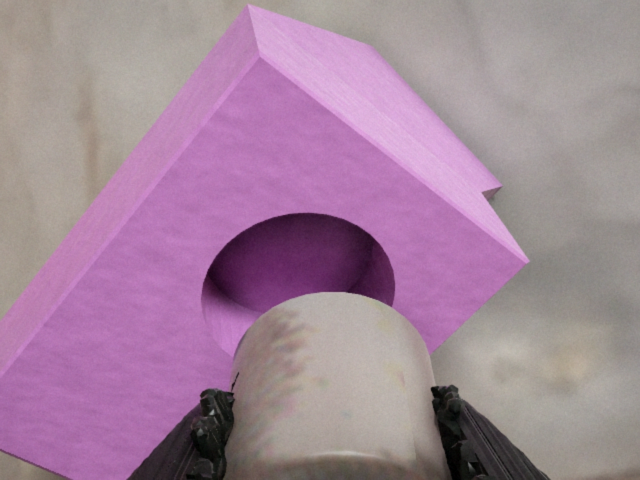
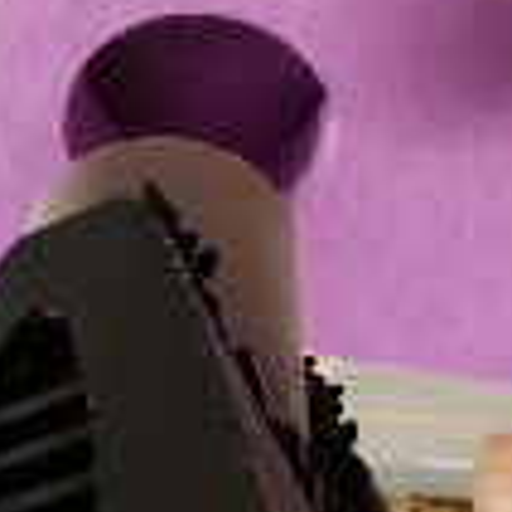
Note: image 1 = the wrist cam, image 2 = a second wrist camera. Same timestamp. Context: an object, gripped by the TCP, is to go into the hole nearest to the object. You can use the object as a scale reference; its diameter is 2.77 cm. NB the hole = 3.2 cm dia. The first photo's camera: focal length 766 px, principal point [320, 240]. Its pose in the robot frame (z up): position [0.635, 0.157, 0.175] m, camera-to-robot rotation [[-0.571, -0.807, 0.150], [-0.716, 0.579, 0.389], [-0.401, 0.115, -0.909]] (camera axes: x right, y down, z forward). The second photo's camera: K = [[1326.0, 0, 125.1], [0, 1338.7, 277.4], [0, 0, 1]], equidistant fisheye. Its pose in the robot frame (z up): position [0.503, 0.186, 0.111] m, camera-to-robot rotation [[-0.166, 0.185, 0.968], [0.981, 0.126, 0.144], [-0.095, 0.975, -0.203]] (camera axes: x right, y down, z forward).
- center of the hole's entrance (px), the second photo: [199, 135]
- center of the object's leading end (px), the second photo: [161, 237]
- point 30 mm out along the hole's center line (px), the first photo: [326, 429]
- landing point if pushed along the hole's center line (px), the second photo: [176, 129]
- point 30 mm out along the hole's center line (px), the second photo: [179, 301]
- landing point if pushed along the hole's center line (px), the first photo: [311, 288]
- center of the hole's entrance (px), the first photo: [299, 298]
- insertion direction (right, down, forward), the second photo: [0.11, -0.62, 0.77]
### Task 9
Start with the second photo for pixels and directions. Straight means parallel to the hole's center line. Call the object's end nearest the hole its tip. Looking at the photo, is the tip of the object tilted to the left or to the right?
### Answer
To the left.
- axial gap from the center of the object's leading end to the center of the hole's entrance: 20.7 mm
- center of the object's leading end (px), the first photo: [331, 370]
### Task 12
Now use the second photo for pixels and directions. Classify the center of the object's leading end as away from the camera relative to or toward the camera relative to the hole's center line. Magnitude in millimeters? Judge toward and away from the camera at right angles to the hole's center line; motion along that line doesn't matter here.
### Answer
toward, 0.4 mm
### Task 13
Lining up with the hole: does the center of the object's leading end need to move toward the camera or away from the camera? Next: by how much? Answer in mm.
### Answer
away, 0.4 mm
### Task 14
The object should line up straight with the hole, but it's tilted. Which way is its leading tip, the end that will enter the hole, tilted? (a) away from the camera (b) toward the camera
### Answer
b
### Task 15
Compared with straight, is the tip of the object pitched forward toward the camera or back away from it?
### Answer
The tip is pitched forward toward the camera.
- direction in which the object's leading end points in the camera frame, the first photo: [-0.01, -0.50, 0.87]
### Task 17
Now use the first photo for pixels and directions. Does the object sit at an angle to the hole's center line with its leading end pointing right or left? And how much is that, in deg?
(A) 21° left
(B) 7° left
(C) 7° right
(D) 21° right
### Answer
C
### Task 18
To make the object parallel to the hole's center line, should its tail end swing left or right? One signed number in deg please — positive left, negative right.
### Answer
-7
